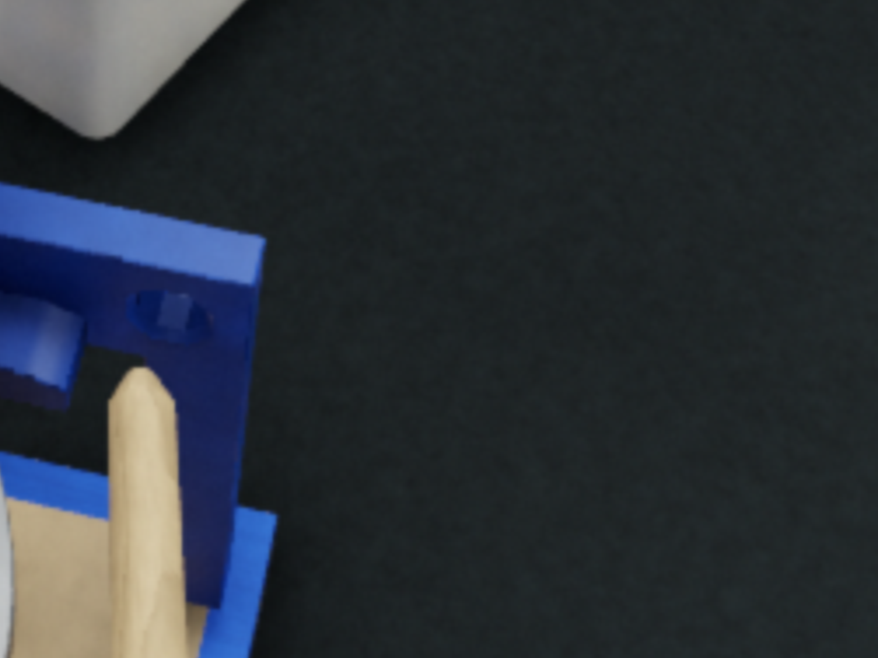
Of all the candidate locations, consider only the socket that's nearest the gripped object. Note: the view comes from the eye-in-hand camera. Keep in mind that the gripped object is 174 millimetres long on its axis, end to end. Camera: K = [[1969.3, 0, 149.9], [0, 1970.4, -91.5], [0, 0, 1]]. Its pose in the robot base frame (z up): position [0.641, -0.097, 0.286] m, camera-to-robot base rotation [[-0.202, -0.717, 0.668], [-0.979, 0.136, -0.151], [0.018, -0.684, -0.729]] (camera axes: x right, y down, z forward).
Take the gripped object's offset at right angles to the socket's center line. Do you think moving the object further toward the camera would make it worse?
Yes
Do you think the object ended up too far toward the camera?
Yes
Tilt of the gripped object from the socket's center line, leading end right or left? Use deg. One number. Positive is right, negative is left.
-12
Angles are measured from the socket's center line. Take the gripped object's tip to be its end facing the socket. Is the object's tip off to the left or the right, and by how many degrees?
The left, 12°
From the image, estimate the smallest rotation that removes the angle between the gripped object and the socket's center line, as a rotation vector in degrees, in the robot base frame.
[-6, -13, -14]
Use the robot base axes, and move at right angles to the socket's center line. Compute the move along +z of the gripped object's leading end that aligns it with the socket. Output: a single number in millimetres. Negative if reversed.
-9.9
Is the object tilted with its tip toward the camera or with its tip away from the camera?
It's tilted 16° with its tip away from the camera.
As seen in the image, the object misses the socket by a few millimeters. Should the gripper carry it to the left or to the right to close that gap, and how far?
To the right, 1.7 mm
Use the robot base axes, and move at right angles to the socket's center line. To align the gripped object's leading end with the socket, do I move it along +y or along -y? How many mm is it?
0.5 mm -y
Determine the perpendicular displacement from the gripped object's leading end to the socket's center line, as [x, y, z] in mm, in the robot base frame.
[-0.1, -0.5, -9.9]
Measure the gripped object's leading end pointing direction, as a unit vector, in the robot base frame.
[0.95, -0.17, -0.24]
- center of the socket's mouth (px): [169, 316]
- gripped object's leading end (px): [140, 375]
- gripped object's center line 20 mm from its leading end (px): [144, 505]
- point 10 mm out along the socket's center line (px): [152, 382]
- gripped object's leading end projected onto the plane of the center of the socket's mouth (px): [167, 275]
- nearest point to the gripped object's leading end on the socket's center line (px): [143, 416]
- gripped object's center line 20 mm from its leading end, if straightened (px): [100, 525]
